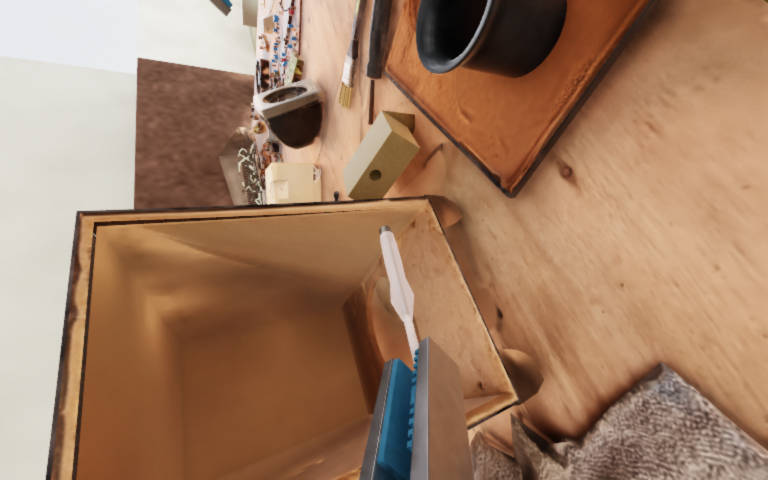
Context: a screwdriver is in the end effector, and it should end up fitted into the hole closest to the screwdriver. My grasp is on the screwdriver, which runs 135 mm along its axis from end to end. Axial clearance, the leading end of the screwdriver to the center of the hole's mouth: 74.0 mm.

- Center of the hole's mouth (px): [375, 175]
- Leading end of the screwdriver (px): [384, 229]
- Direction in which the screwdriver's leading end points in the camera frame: [-0.16, -0.65, 0.74]
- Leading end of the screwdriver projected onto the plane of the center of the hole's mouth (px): [369, 177]
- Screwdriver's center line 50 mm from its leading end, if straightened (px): [400, 282]
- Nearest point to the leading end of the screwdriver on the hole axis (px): [392, 227]
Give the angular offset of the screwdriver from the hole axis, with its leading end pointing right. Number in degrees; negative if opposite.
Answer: 2
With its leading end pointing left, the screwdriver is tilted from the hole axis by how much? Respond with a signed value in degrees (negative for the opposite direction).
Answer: -2
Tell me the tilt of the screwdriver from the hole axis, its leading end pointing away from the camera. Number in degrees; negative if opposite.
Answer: 2
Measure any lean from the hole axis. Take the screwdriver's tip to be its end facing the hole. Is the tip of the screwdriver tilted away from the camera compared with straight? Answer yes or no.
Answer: yes
